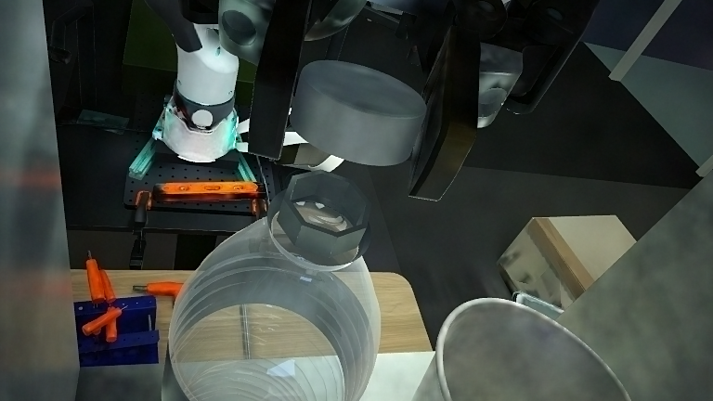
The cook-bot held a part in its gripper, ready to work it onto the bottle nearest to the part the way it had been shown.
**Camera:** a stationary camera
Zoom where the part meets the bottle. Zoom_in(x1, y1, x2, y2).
zoom_in(190, 0, 470, 280)
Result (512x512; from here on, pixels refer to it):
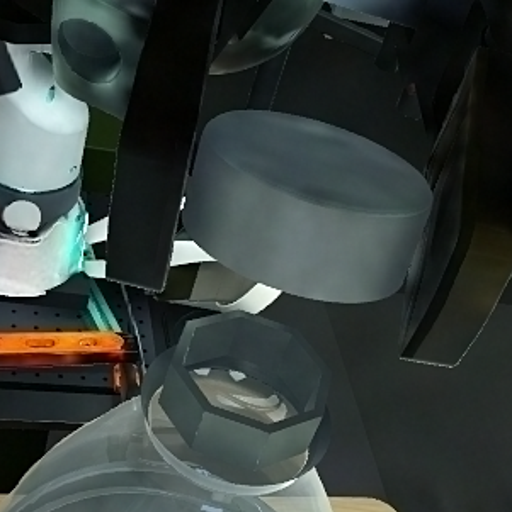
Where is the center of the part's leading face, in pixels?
[294, 243]
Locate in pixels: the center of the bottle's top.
[254, 367]
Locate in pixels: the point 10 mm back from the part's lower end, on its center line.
[318, 167]
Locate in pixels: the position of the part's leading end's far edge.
[311, 205]
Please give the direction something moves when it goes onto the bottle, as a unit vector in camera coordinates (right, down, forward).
[-0.30, 0.68, 0.66]
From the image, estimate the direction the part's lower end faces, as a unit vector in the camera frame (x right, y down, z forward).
[-0.29, 0.81, 0.51]
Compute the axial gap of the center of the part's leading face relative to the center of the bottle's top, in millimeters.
19.7
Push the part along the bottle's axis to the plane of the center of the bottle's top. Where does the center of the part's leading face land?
[250, 356]
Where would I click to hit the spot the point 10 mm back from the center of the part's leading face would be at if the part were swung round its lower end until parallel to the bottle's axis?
[320, 176]
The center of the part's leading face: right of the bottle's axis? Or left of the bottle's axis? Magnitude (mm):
1.0 mm left
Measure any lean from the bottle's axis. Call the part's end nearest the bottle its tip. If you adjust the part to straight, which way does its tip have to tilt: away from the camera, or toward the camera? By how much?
Away from the camera, 11.4 degrees
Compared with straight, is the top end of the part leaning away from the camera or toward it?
Away
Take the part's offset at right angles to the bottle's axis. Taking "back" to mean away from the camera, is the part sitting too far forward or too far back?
too far back
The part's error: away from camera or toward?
Away from the camera.
